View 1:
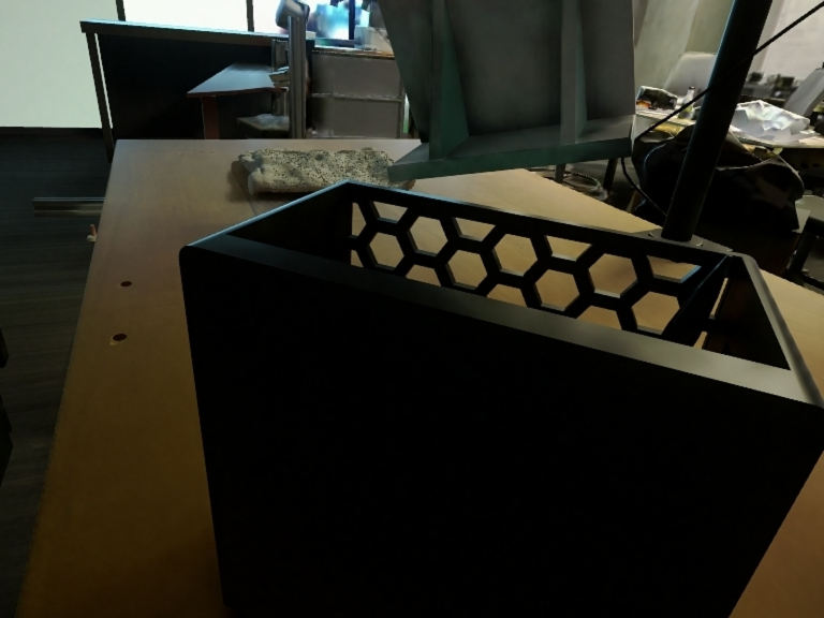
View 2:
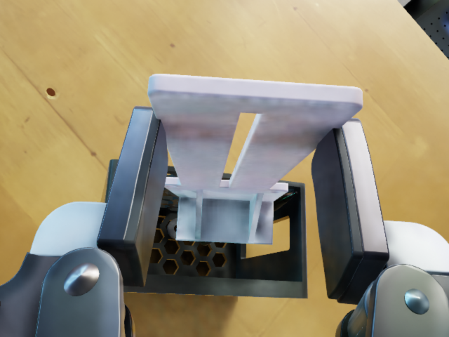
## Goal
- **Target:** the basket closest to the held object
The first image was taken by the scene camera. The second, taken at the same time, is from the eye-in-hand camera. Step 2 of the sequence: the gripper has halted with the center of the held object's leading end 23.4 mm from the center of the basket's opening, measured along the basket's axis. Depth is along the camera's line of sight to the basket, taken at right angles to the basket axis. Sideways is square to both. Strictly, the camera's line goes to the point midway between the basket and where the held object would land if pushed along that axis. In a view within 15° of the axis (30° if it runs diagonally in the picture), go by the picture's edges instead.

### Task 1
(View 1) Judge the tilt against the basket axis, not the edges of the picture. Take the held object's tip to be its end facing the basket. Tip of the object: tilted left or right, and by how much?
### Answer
Right by 16°
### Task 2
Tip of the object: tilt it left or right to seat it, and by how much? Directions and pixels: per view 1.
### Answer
Left by 16°
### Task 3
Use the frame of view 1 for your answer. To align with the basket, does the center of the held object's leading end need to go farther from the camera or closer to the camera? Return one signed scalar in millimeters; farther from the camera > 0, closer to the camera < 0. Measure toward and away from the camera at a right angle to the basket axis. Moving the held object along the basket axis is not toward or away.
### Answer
-0.9
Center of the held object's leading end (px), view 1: (513, 155)
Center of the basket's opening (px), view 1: (498, 246)
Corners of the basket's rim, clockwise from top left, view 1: (224, 234), (347, 182), (742, 257), (792, 371)
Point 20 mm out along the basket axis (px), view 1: (510, 170)
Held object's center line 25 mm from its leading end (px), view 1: (500, 43)
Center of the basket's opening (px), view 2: (213, 225)
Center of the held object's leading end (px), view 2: (225, 217)
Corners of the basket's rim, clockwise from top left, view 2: (118, 164), (300, 186), (302, 282), (106, 272)
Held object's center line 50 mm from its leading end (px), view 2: (231, 208)
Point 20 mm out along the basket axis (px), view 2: (223, 220)
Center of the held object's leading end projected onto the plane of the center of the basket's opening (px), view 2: (213, 223)
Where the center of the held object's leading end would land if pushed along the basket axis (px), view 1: (498, 245)
